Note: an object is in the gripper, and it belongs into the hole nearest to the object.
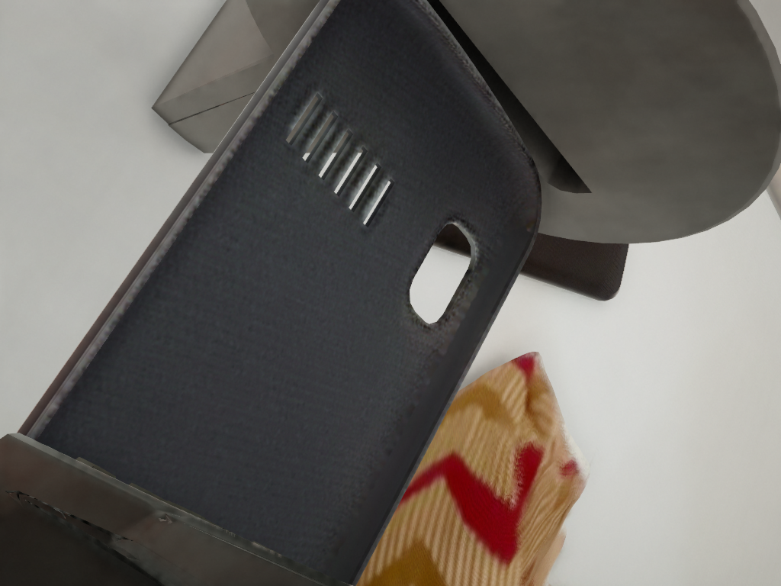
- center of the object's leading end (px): (470, 80)
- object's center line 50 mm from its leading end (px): (296, 368)
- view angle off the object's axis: 57°
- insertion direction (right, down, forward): [0.45, -0.84, 0.30]
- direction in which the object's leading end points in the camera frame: [0.48, -0.82, 0.32]

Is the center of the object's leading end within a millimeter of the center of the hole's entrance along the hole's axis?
yes
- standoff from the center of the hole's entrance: 0.7 mm
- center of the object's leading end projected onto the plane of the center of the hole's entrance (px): (472, 76)

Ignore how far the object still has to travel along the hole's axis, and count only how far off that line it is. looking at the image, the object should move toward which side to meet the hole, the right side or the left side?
the right side

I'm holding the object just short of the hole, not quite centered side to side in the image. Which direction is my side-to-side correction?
Rightward.

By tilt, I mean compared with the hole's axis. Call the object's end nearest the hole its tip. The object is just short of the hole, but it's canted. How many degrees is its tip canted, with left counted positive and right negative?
-2°

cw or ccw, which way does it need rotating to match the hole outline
ccw

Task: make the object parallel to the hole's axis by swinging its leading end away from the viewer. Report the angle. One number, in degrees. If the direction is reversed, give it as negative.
-1
